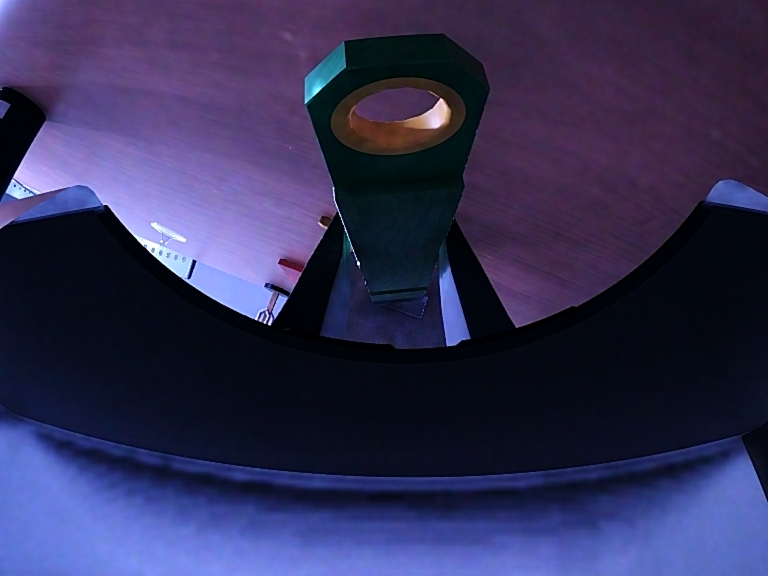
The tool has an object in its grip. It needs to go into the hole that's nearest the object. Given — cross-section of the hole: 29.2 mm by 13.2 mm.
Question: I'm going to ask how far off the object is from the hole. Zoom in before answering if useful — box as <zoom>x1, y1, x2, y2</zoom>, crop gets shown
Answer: <zoom>320, 220, 470, 370</zoom>
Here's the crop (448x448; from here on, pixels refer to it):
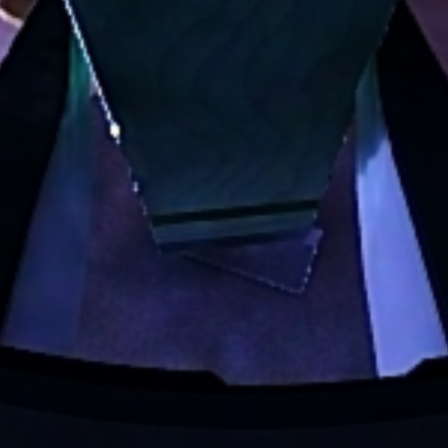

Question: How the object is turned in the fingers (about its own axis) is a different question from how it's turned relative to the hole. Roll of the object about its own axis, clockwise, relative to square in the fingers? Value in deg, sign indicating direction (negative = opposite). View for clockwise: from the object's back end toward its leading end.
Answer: -6.5

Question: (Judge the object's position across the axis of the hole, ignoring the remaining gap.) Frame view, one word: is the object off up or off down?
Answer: up

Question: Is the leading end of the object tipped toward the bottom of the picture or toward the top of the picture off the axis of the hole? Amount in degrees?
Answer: up, 2.7°

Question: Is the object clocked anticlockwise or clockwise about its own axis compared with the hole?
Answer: anticlockwise

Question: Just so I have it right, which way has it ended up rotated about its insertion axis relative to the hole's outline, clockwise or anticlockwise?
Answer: Anticlockwise

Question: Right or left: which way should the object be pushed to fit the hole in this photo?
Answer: It should be pushed to the right.

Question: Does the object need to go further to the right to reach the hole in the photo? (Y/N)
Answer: Y

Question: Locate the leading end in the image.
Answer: [230, 216]

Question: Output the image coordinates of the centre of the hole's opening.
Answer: [239, 237]

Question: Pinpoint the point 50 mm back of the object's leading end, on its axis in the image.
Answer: [231, 155]

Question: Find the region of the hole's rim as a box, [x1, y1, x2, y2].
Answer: [155, 180, 323, 294]

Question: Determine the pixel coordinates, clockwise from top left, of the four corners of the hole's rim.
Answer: [179, 180], [323, 230], [300, 294], [155, 243]

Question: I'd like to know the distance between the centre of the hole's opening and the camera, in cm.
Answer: 22.7 cm

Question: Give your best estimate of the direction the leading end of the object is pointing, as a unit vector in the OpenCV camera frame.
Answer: [0.03, 0.19, 0.98]

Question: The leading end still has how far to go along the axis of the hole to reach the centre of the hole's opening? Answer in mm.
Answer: Hard to tell from nearly end-on: roughly 0 to 19 mm. A side view would settle it.

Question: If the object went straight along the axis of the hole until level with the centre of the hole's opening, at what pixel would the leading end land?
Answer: [230, 217]

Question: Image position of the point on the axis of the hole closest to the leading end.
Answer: [239, 235]
